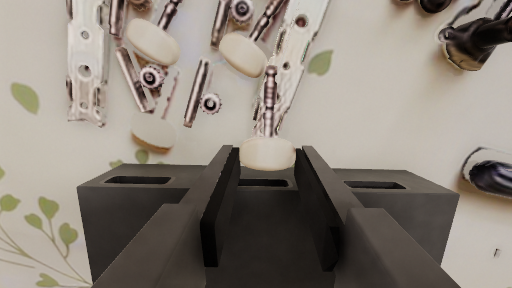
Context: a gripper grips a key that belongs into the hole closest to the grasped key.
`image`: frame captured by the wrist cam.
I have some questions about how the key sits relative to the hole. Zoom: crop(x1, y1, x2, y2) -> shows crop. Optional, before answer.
crop(170, 40, 360, 230)
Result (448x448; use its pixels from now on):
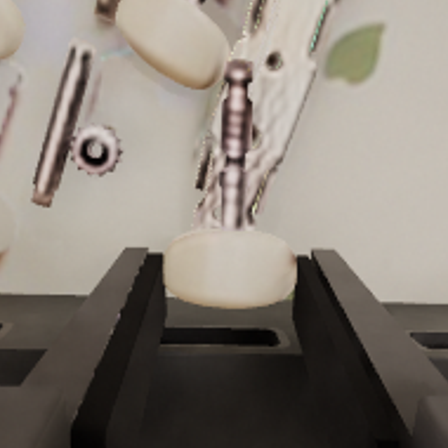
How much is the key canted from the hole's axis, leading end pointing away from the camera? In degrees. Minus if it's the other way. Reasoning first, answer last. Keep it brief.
If it were straight, the key would be seen about 70° from end-on
It's seen about 76° from end-on
Its back end leans 76 - 70 = 6° away from the camera, so its leading end points toward the camera
Answer: -6
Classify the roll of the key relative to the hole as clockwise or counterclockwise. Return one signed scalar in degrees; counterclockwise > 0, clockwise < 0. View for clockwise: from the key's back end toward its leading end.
-3
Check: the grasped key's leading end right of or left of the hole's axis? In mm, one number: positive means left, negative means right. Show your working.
Leading end at [227, 305], hole at [209, 335]
Gap along the axis ≈ 6.1 mm
Pushed straight in, it lands at [226, 337]
Its miss has a component of 16.5 px right
Scale that way ≈ 5.52 px/mm
Offset = 16.5 / 5.52 = 3.0 mm
Answer: -3.0
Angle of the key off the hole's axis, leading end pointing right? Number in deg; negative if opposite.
1
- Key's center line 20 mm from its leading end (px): [231, 192]
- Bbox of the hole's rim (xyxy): [138, 326, 282, 346]
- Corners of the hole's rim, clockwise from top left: [143, 326], [274, 328], [282, 346], [138, 343]
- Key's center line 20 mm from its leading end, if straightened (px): [233, 193]
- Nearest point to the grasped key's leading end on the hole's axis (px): [211, 304]
